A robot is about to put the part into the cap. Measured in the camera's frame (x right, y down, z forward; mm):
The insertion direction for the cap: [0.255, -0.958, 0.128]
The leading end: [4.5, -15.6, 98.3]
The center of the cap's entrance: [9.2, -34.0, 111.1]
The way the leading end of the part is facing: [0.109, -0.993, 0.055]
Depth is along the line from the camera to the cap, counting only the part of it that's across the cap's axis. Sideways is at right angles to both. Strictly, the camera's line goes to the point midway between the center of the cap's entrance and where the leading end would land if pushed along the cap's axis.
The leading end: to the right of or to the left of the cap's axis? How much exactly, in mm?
0 mm
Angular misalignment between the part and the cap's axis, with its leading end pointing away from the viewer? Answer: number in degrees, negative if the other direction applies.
-4
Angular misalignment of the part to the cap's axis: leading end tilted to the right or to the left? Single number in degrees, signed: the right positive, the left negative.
-9
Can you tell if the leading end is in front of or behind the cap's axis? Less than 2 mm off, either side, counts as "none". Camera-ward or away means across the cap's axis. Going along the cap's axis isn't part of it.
In front
